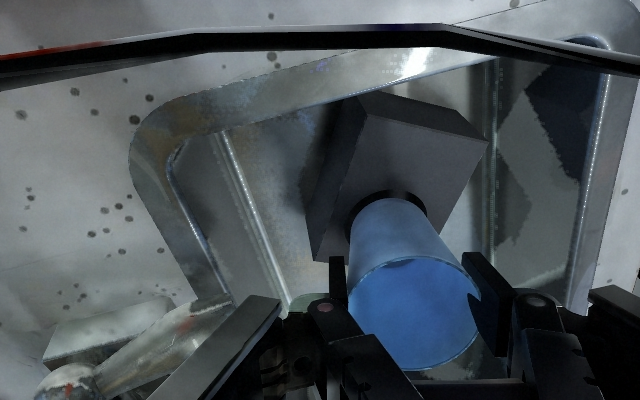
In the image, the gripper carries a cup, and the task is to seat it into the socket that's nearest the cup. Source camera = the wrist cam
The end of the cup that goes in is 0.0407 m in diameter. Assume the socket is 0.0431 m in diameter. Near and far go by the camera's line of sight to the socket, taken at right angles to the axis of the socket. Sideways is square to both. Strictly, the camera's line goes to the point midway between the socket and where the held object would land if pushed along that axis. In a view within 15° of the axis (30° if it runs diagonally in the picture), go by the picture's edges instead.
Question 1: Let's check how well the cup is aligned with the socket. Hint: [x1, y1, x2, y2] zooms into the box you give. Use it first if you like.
[310, 150, 550, 390]
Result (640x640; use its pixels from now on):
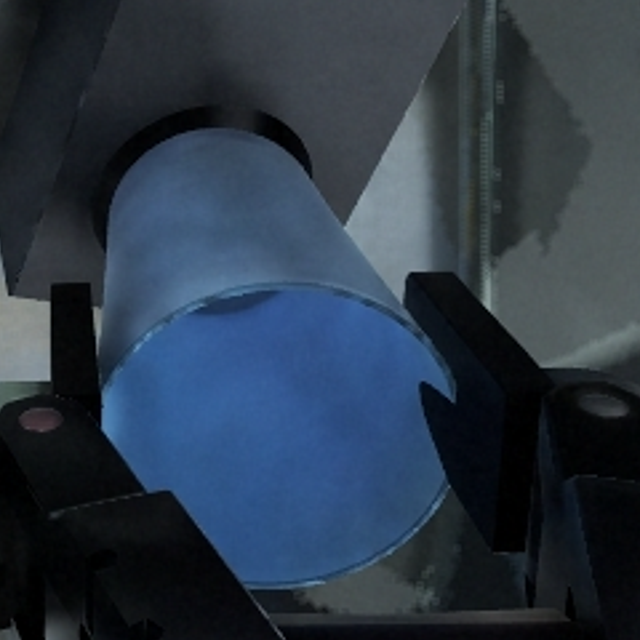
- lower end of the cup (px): (212, 222)
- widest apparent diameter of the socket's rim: 227 px
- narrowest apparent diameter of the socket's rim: 171 px
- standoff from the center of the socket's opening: 7.0 mm
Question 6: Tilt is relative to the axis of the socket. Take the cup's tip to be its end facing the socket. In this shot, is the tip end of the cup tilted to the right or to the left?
It's tilted to the right.
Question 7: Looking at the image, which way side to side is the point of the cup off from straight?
Right
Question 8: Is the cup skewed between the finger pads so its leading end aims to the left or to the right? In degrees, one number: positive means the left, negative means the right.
-1
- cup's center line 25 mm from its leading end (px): (231, 289)
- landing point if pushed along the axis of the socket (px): (202, 199)
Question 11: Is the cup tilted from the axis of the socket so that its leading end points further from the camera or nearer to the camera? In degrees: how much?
further, 15 degrees
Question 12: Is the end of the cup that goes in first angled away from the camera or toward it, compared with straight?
away
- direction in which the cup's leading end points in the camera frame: [0.03, -0.37, 0.93]
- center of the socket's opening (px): (202, 199)
